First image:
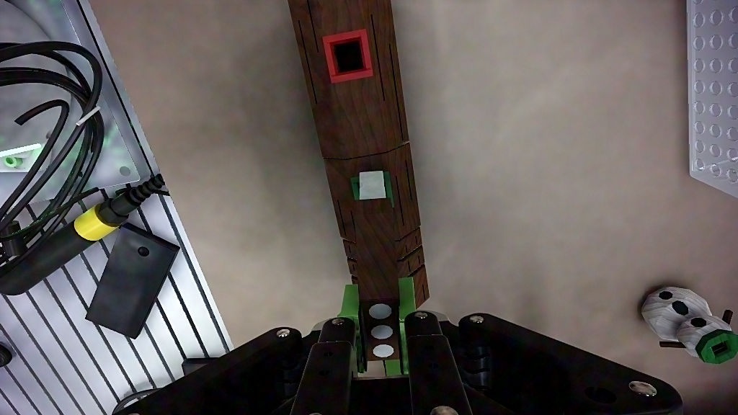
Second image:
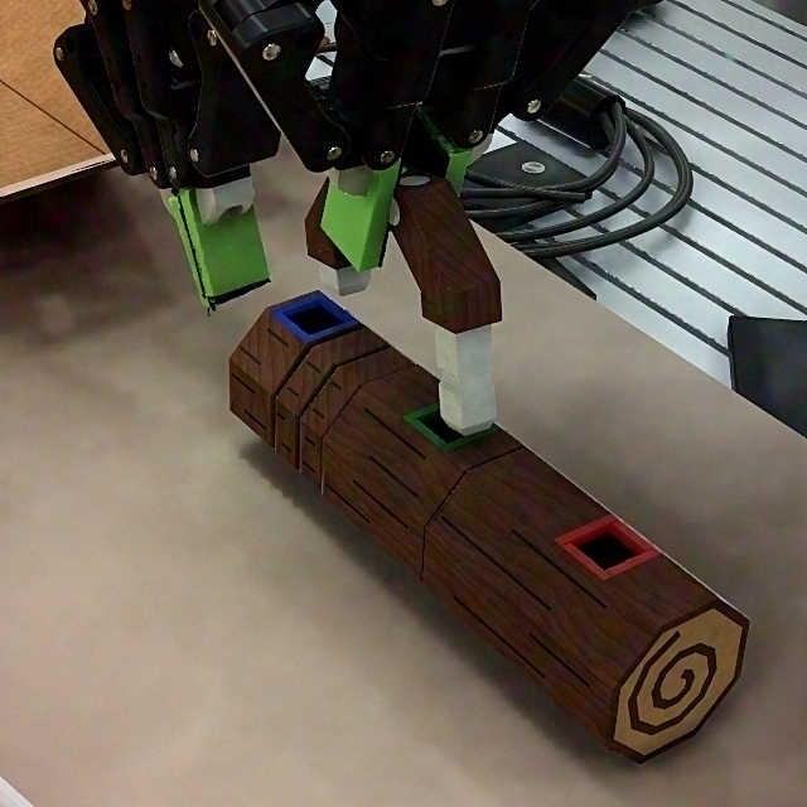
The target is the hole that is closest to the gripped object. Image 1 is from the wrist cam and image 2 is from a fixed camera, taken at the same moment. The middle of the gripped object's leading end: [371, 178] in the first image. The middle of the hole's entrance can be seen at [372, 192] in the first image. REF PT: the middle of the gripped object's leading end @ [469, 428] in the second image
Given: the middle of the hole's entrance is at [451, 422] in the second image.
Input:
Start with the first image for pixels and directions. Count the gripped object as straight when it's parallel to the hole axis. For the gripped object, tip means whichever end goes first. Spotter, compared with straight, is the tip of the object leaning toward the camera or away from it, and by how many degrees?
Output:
Toward the camera, 13°
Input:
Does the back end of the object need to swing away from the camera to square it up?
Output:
No
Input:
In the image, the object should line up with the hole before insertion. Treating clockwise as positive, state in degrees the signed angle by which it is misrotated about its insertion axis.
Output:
+6°
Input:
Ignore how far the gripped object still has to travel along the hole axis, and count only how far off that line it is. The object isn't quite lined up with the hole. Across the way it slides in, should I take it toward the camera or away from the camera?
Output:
away
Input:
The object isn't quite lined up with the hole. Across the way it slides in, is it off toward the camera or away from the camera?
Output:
toward
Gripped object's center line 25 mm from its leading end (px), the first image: [373, 204]
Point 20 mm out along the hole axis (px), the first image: [373, 205]
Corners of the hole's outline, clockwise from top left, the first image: [357, 182], [383, 178], [387, 202], [362, 206]
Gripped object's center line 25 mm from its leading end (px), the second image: [464, 348]
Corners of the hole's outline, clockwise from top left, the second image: [418, 418], [456, 403], [485, 426], [447, 442]
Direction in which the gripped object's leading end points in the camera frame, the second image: [0.07, 0.92, 0.40]
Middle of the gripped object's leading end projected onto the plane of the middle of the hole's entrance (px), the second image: [468, 438]
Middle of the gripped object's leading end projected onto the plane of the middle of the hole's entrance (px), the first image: [371, 176]
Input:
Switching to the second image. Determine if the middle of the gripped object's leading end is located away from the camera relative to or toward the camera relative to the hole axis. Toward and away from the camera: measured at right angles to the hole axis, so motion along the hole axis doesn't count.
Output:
Toward
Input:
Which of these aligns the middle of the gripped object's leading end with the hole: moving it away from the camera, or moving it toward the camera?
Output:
Away
